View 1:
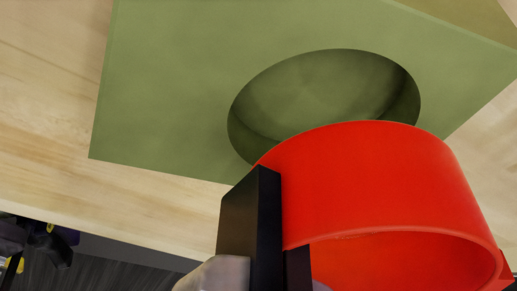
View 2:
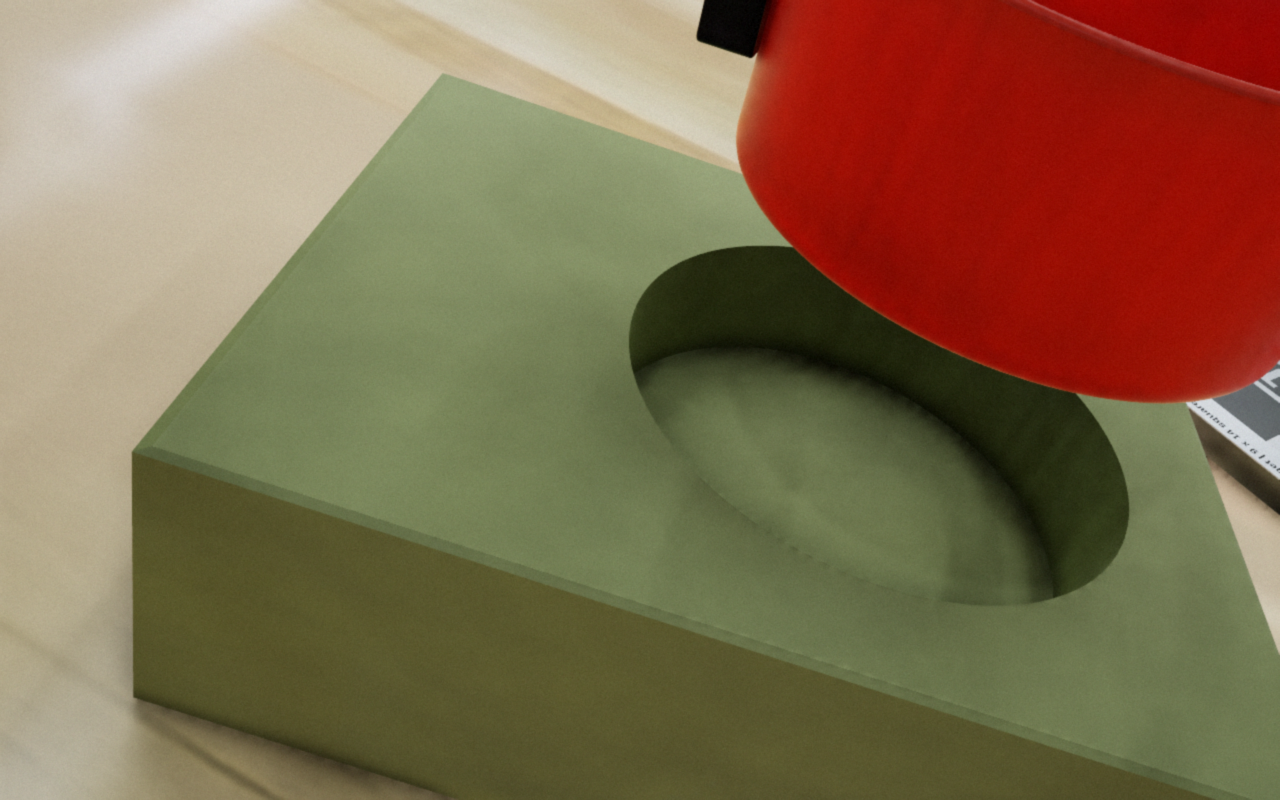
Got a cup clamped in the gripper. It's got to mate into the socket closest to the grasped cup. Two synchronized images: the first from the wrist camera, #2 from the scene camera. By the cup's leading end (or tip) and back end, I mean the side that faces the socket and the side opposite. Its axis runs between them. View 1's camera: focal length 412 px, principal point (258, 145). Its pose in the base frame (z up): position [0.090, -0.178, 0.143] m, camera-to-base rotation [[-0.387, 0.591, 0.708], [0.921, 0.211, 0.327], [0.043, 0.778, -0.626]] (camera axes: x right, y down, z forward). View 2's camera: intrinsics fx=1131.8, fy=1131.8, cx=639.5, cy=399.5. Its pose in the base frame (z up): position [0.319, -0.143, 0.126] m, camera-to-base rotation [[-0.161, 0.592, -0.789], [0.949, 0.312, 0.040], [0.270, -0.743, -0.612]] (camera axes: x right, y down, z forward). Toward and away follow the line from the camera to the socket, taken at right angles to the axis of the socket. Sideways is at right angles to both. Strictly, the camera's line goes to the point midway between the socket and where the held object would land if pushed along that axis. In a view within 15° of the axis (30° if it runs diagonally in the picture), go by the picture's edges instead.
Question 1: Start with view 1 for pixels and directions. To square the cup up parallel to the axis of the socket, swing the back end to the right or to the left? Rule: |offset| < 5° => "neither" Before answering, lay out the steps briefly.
Leading end at (346, 186)
30 mm back along its center line: (361, 271)
If it were straight, that would be at (364, 271)
The difference has a component of 2.2 px to the left
At about 3.46 px/mm, that's 2.2 / 3.46 = 0.6 mm
Its back end leans asin(0.6 / 30) = 1° that way, so its leading end points to the right
Final answer: neither
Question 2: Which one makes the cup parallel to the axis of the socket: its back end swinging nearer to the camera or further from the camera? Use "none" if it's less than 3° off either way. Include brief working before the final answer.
Leading end at (346, 186)
30 mm back along its center line: (361, 271)
If it were straight, that would be at (364, 271)
The difference has a component of 0.5 px nearer to the camera
At about 1.26 px/mm, that's 0.5 / 1.26 = 0.4 mm
Its back end leans asin(0.4 / 30) = 1° that way, so its leading end points further from the camera
Final answer: none
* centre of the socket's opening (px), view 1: (322, 125)
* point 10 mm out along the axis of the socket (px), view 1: (326, 146)
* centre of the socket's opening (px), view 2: (881, 397)
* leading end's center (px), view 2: (996, 228)
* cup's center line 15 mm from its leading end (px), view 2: (1052, 121)
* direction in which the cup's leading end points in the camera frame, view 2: [-0.25, 0.75, 0.61]
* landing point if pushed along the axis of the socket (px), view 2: (904, 395)
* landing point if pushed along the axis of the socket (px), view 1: (333, 124)
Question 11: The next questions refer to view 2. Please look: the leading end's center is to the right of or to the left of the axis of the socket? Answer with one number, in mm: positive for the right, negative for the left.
2.7
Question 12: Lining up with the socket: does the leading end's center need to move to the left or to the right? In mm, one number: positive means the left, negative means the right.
2.7
